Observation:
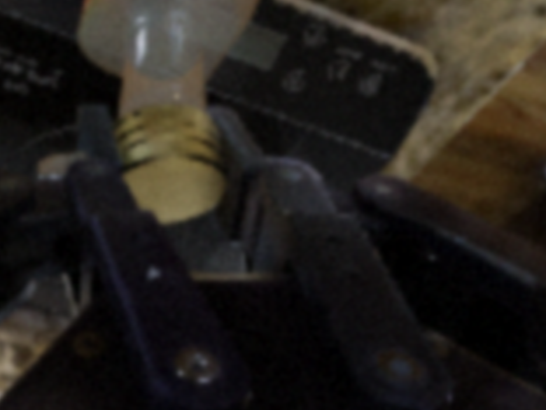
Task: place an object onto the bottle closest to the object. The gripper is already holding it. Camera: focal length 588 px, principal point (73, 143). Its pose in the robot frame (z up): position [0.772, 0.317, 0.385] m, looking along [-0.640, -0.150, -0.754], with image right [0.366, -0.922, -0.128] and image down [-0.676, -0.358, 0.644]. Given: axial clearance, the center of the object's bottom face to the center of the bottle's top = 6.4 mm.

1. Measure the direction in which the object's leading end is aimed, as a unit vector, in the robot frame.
[0.12, 0.21, -0.97]
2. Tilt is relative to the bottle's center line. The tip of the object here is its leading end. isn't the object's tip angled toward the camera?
yes
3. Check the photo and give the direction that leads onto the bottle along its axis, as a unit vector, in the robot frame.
[0.00, 0.00, -1.00]
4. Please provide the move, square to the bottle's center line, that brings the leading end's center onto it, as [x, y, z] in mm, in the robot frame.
[-1.4, -1.1, 0.0]
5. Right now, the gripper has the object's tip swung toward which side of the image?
Left
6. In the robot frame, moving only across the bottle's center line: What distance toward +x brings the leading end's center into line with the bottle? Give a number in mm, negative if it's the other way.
-1.4
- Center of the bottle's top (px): (161, 131)
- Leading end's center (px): (159, 141)
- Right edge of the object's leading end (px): (217, 136)
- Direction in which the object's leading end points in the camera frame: [-0.03, -0.78, 0.62]
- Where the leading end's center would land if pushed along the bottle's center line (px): (160, 126)
